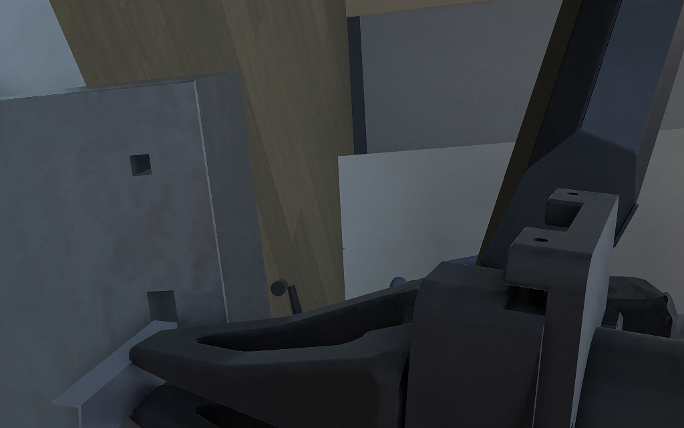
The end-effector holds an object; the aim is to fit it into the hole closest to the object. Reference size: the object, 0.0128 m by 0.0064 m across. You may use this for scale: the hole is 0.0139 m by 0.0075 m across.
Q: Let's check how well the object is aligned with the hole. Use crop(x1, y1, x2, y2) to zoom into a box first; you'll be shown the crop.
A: crop(100, 240, 270, 410)
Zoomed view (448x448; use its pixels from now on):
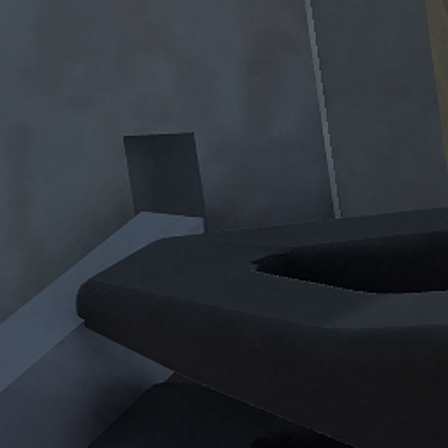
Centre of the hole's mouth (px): (168, 201)
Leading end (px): (173, 276)
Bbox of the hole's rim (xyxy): [122, 132, 214, 269]
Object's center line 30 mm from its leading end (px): (35, 399)
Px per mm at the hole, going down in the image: 9.6
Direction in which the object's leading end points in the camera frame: [0.21, -0.22, 0.95]
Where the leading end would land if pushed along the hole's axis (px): (189, 261)
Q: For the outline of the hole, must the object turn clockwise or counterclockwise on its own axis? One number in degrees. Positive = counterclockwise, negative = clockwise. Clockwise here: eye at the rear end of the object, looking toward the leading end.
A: 8.2
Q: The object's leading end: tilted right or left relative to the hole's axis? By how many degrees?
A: Right, 1.3 degrees
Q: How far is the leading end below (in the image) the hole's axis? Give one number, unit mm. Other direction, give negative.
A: 6.2
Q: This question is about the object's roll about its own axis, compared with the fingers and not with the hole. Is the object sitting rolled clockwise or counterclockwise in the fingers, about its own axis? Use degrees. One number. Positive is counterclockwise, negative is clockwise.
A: 1.1
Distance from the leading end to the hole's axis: 6.5 mm
